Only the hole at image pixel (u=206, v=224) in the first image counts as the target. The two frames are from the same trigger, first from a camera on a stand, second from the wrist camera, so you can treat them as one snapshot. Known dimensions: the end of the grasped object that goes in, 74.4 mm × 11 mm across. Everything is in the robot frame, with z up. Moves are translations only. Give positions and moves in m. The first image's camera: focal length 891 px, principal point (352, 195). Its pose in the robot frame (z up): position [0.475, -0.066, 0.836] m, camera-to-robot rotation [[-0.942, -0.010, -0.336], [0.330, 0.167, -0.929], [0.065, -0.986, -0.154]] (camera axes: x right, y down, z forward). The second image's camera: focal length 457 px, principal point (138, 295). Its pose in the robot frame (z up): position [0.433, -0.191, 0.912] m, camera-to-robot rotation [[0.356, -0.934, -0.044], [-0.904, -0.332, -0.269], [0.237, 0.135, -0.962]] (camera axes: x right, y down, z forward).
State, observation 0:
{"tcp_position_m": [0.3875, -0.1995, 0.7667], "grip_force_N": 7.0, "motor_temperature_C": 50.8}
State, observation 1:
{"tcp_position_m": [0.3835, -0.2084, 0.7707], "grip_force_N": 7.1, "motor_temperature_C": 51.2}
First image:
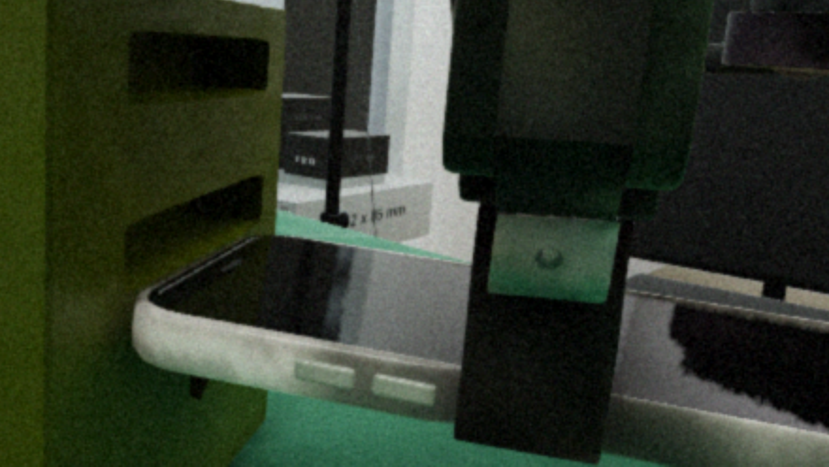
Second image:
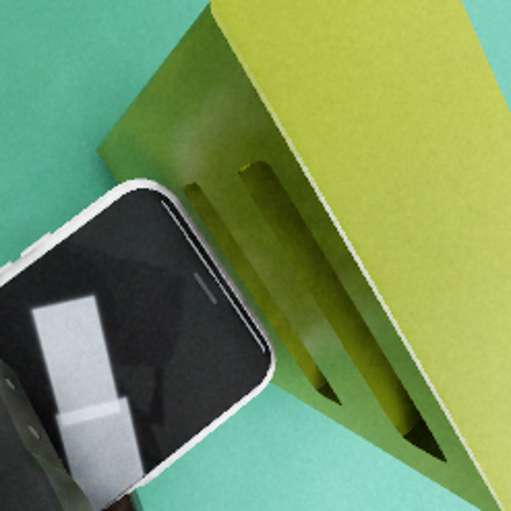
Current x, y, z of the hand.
[0.3835, -0.2084, 0.7707]
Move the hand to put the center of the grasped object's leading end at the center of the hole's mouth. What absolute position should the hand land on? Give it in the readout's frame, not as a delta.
[0.3791, -0.2191, 0.7810]
